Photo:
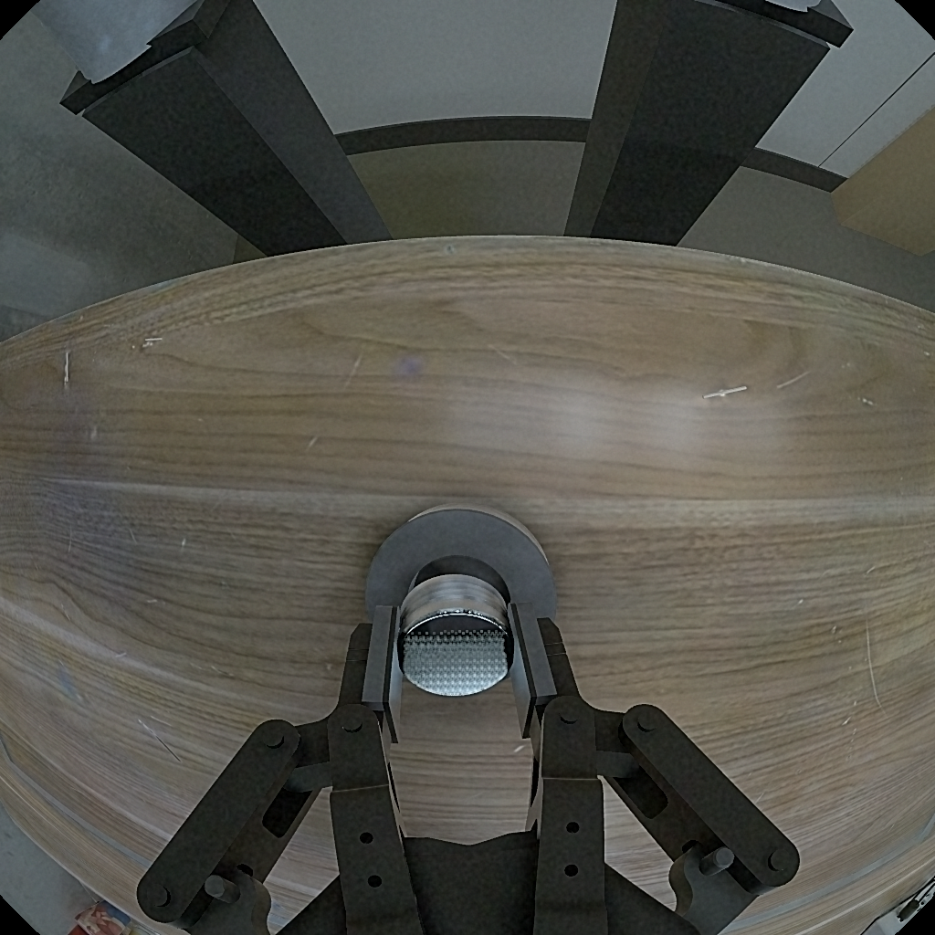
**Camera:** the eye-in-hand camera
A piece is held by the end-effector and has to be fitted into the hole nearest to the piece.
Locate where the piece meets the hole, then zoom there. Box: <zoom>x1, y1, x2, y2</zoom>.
<zoom>400, 490, 590, 680</zoom>
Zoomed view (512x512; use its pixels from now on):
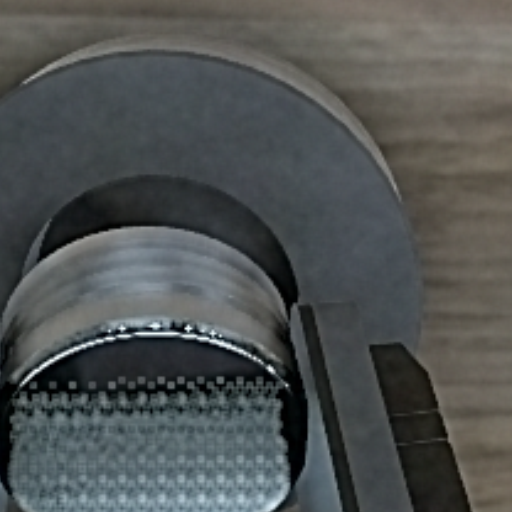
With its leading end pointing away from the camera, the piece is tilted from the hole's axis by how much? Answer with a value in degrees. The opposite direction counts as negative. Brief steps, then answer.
Leading end at (145, 348)
10 mm back along its center line: (148, 401)
If it were straight, that would be at (134, 380)
The difference has a component of 17.3 px away from the camera
At about 7.86 px/mm, that's 17.3 / 7.86 = 2.2 mm
Its back end leans asin(2.2 / 10) = 13° that way, so its leading end points towards the camera
Final answer: -13
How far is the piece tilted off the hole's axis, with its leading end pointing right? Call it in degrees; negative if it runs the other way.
-13
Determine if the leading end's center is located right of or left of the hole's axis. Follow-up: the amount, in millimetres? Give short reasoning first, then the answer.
Leading end at (145, 348), hole at (158, 310)
Gap along the axis ≈ 12.8 mm
Pushed straight in, it lands at (156, 312)
Its miss has a component of 0.6 px left
Scale that way ≈ 7.66 px/mm
Offset = 0.6 / 7.66 = 0.1 mm
Final answer: Left, 0.1 mm
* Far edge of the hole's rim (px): (119, 429)
